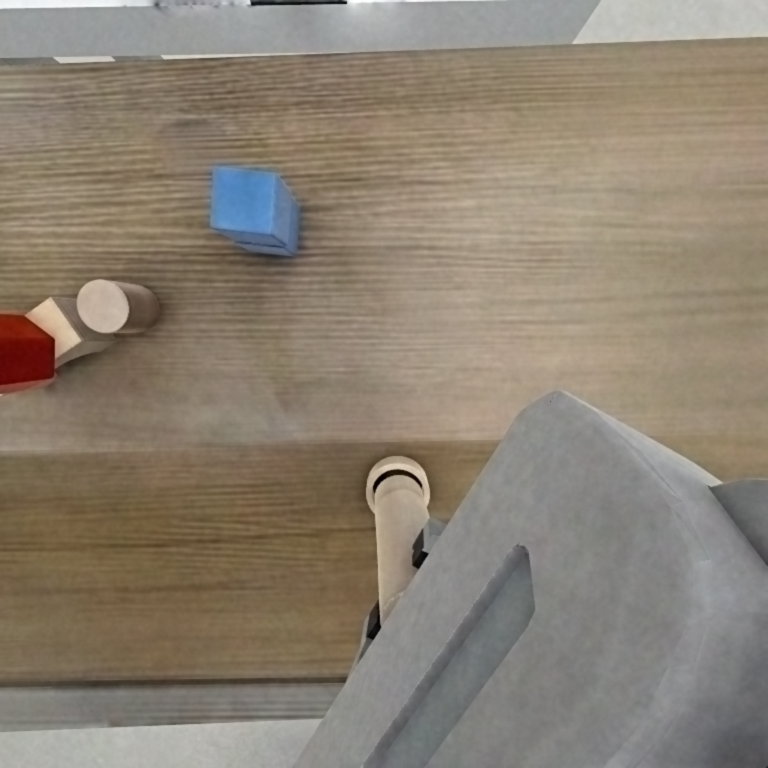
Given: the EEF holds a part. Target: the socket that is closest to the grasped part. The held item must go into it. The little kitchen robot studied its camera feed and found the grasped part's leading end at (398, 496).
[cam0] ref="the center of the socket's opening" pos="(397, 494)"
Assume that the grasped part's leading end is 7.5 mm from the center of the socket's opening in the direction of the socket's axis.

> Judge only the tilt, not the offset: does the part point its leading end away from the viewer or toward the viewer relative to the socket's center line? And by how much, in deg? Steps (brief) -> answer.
If it were straight, the part would be seen about 26° from end-on
It's seen about 31° from end-on
Its rear end leans 31 - 26 = 5° away from the viewer, so its leading end points toward the viewer
=> 5° toward
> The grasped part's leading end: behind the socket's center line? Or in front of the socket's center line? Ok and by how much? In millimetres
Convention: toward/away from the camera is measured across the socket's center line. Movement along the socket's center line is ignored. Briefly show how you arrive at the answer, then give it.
Leading end at (398, 496), socket at (397, 494)
Gap along the axis ≈ 7.5 mm
Pushed straight in, it lands at (398, 491)
Its miss has a component of 2.9 px toward the viewer
Scale that way ≈ 1.5 px/mm
Offset = 2.9 / 1.5 = 1.9 mm
=> 1.9 mm in front
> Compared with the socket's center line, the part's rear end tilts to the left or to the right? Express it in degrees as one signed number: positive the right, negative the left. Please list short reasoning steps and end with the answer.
Leading end at (398, 496)
50 mm back along its center line: (407, 551)
If it were straight, that would be at (401, 543)
The difference has a component of 5.1 px to the right
At about 2.09 px/mm, that's 5.1 / 2.09 = 2.4 mm
Its rear end leans asin(2.4 / 50) = 3° that way, so its leading end points to the left
=> 3
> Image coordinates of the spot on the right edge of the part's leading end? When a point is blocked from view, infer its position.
(422, 494)
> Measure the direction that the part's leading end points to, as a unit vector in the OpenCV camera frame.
[-0.04, -0.24, 0.97]
